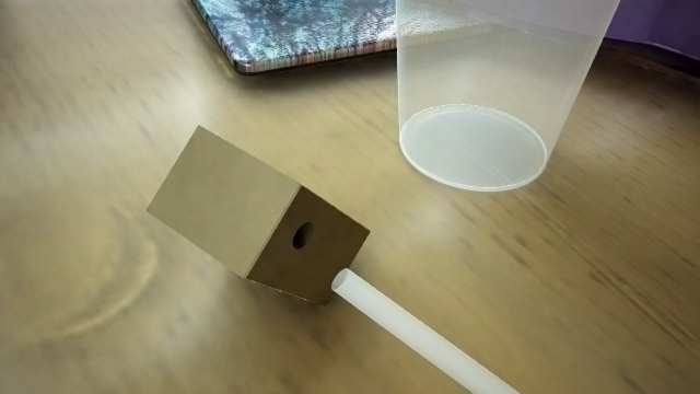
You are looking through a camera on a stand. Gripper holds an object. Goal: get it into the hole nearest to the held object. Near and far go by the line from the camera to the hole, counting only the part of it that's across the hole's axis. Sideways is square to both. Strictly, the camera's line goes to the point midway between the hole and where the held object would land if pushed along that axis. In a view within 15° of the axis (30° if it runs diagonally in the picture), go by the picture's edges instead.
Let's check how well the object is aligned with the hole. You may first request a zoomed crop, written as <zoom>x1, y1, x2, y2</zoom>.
<zoom>240, 150, 480, 390</zoom>
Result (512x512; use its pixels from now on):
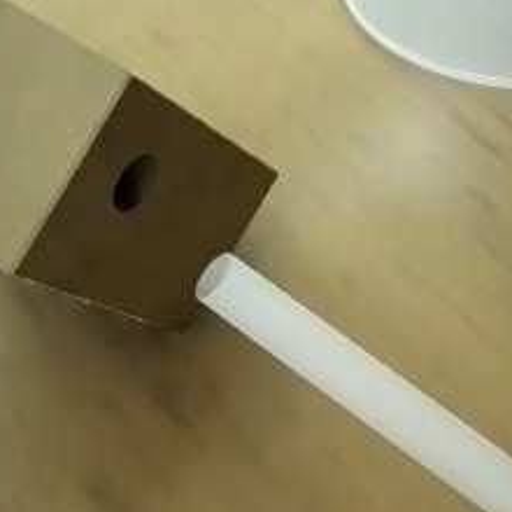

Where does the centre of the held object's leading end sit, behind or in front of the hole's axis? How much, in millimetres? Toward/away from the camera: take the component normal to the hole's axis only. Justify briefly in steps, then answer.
Leading end at (213, 275), hole at (135, 182)
Gap along the axis ≈ 14.2 mm
Pushed straight in, it lands at (125, 219)
Its miss has a component of 11.1 px away from the viewer
Scale that way ≈ 4.01 px/mm
Offset = 11.1 / 4.01 = 2.8 mm
Answer: Behind, 2.8 mm

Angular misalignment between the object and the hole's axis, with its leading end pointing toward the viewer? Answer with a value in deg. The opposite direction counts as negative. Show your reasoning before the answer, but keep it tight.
If it were straight, the object would be seen about 65° from end-on
It's seen about 68° from end-on
Its tail end leans 68 - 65 = 3° away from the viewer, so its leading end points toward the viewer
Answer: 3

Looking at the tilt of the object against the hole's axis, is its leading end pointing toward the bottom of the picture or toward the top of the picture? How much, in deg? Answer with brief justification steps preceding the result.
Leading end at (213, 275)
30 mm back along its center line: (418, 425)
If it were straight, that would be at (423, 410)
The difference has a component of 15.8 px toward the bottom of the picture
At about 9.21 px/mm, that's 15.8 / 9.21 = 1.7 mm
Its tail end leans asin(1.7 / 30) = 3° that way, so its leading end points toward the top of the picture
Answer: Up, 3 degrees

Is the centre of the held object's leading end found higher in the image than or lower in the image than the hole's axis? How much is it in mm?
Lower, 4.4 mm

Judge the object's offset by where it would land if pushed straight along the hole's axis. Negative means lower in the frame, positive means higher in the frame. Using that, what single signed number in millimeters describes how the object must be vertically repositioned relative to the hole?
+4.4 mm
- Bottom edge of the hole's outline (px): (117, 211)
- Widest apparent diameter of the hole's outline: 66 px
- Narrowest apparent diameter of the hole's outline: 32 px
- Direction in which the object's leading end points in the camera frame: [-0.76, -0.50, 0.43]
